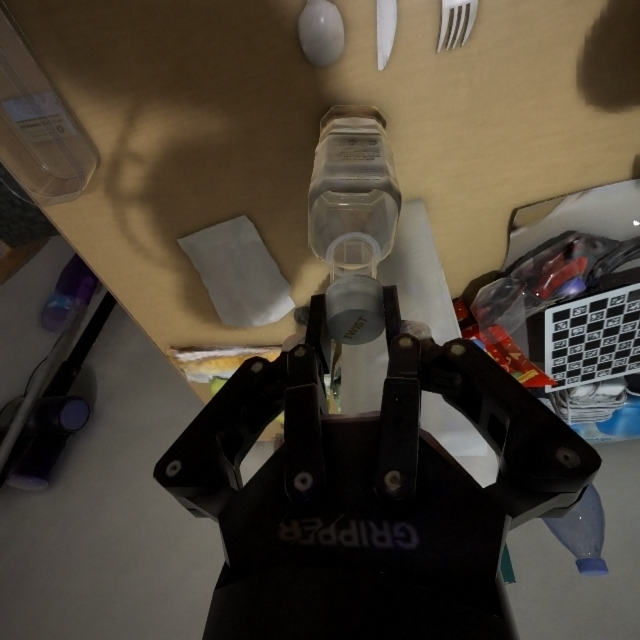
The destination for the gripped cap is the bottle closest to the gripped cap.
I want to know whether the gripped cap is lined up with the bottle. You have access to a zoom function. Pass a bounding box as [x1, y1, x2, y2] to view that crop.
[290, 230, 400, 340]
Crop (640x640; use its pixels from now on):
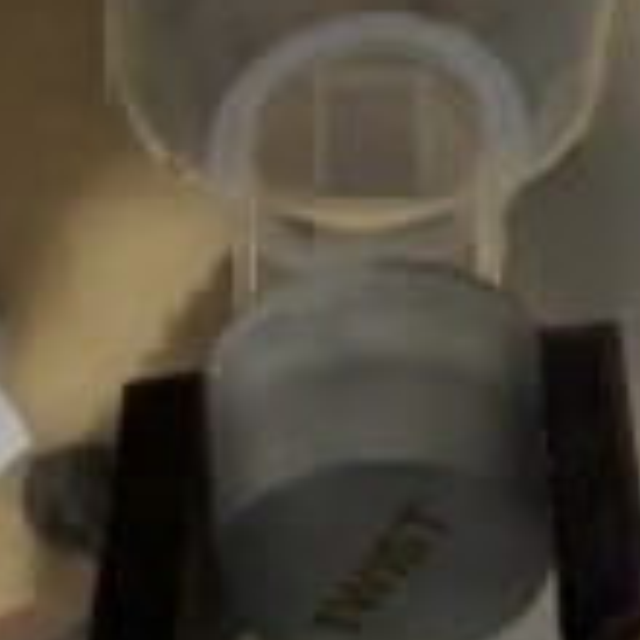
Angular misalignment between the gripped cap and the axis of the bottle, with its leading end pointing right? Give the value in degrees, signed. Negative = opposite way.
-1
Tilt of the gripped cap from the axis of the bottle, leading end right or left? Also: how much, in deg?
1 degree left
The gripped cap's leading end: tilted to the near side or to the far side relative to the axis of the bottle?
near side
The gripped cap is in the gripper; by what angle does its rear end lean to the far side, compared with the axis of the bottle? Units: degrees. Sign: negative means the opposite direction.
+5
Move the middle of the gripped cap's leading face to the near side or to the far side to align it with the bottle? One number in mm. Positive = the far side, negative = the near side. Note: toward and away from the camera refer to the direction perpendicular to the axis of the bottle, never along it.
-2
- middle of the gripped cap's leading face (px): (374, 386)
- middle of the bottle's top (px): (367, 285)
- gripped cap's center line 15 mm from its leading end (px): (379, 512)
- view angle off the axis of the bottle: 39 degrees
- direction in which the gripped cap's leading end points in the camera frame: [0.03, -0.77, 0.64]
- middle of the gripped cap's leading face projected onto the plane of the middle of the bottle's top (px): (373, 304)
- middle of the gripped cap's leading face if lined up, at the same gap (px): (368, 366)
